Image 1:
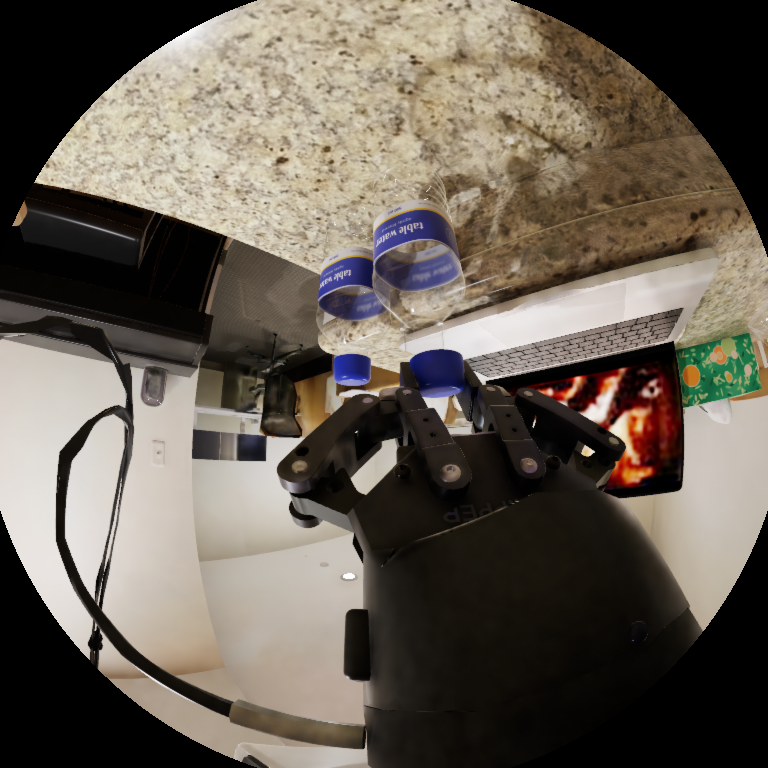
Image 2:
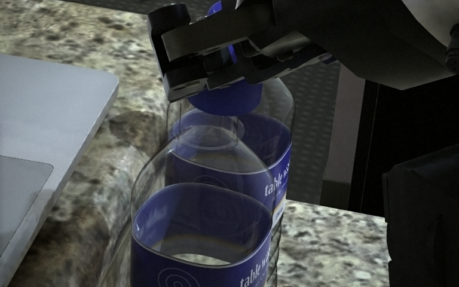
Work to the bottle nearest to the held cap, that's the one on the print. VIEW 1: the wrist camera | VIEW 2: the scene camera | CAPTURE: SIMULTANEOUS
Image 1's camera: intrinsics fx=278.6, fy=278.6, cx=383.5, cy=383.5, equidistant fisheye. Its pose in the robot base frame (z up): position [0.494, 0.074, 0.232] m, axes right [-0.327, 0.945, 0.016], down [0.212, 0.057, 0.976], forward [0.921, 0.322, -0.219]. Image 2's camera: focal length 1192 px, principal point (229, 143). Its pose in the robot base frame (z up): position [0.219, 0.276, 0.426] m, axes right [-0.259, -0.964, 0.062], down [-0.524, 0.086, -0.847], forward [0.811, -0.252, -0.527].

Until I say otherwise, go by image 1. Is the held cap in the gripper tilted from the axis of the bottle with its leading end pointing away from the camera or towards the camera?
Away
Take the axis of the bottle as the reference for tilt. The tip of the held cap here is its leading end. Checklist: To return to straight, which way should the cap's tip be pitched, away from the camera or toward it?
The tip should be pitched 4.4° toward the camera.
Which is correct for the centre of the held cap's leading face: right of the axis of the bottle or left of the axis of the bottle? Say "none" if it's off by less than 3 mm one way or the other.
Right
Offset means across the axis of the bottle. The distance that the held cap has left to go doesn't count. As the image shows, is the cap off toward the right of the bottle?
Yes
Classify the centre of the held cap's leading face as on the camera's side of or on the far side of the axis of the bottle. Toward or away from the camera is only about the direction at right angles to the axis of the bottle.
Camera's side
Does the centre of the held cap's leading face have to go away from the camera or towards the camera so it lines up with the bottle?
Away
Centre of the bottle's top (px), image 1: (424, 350)
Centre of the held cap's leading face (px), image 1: (436, 359)
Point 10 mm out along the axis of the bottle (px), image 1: (425, 365)
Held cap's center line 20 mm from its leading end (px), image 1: (439, 392)
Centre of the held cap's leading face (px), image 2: (223, 95)
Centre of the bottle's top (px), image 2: (210, 100)
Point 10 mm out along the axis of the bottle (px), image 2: (211, 80)
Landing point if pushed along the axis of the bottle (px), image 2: (221, 118)
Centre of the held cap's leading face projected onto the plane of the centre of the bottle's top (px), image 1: (434, 341)
